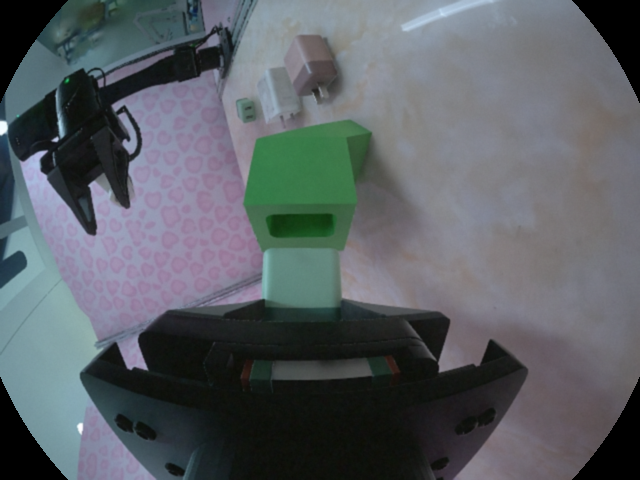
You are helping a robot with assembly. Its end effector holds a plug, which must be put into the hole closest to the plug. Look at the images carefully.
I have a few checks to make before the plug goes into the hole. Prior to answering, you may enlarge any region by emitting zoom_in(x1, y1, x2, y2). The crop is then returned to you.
zoom_in(200, 180, 370, 350)
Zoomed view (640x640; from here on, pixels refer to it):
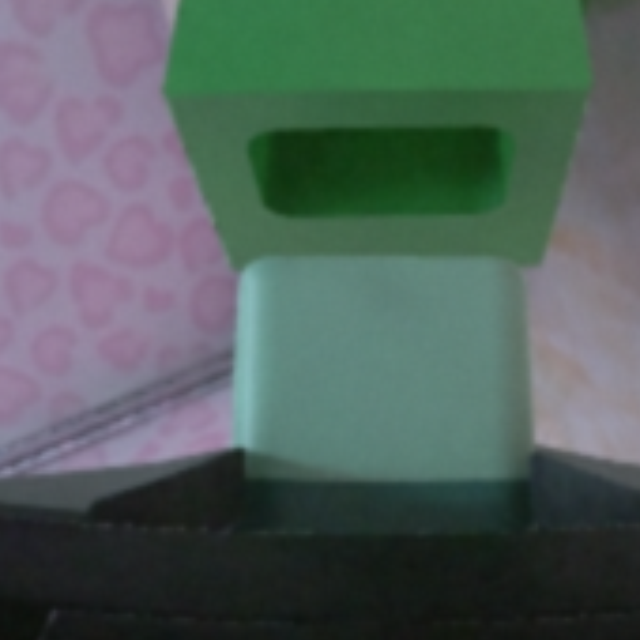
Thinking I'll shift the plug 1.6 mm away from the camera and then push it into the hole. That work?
No. Tilt the plug's rear end 6° toward the camera, pivoting on its leading end. Then make that move, and push it straight in.
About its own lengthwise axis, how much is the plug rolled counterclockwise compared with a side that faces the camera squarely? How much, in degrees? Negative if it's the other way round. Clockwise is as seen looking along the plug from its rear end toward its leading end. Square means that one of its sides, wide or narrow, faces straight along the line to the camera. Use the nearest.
0
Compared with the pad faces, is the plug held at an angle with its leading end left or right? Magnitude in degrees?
0°
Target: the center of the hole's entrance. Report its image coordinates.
(382, 175)
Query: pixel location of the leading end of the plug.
(383, 281)
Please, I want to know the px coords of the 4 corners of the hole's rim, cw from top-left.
(241, 130), (518, 125), (503, 214), (266, 218)
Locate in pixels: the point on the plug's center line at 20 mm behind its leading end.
(383, 411)
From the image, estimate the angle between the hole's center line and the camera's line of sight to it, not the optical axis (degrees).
58
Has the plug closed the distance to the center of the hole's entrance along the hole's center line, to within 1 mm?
no
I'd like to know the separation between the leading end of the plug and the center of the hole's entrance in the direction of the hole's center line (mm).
19.9
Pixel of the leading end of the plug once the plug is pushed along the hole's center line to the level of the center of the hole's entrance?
(382, 170)
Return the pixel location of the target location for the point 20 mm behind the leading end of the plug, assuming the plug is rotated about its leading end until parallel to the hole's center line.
(384, 408)
